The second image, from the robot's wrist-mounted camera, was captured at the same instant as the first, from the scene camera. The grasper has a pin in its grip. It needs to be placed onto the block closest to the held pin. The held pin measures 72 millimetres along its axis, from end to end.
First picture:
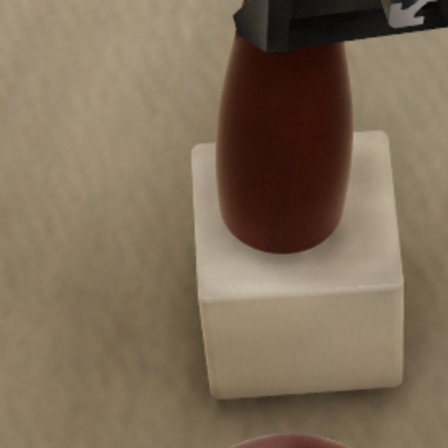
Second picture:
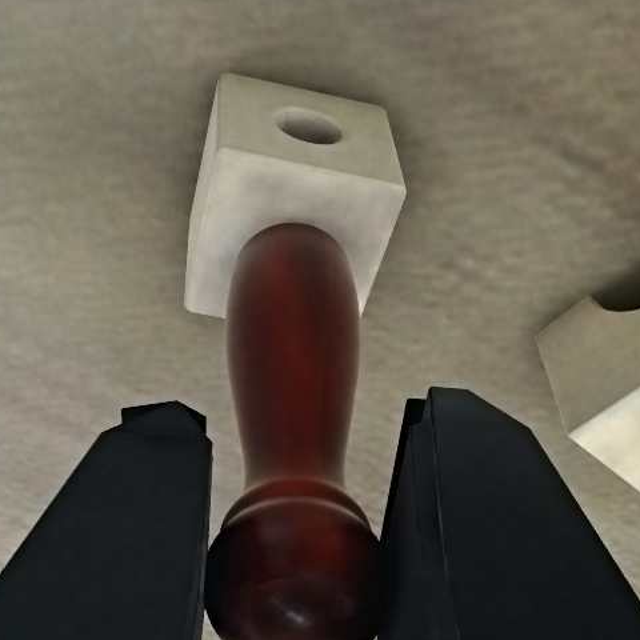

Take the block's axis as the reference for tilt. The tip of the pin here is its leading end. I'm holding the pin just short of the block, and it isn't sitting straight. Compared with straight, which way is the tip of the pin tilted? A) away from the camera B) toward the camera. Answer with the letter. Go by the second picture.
A
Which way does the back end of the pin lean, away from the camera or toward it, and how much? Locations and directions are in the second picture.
Toward the camera, 4 degrees.
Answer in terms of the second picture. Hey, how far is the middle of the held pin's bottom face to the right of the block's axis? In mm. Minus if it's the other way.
0
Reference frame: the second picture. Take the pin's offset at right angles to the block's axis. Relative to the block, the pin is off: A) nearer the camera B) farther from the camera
B
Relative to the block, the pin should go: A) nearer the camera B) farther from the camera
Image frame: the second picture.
A
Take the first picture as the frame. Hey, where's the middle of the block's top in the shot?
(294, 209)
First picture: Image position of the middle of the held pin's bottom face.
(281, 207)
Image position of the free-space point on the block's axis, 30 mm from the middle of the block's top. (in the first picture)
(286, 75)
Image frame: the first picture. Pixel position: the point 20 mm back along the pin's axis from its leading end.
(285, 117)
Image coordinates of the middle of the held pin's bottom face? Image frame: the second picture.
(291, 273)
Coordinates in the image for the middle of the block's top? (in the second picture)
(289, 255)
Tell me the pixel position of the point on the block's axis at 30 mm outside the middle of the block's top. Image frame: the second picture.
(291, 380)
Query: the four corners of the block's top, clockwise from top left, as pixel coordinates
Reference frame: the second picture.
(217, 150), (409, 191), (352, 346), (182, 313)
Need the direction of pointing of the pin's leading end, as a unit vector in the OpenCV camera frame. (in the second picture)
[0.04, -0.60, 0.80]
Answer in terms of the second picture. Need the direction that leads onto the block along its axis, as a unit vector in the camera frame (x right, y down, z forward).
[0.03, -0.65, 0.76]
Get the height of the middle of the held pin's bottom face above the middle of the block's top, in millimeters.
2
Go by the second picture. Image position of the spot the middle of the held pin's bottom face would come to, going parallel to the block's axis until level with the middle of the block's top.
(291, 267)
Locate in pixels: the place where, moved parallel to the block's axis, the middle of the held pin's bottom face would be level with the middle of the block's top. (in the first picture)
(281, 214)
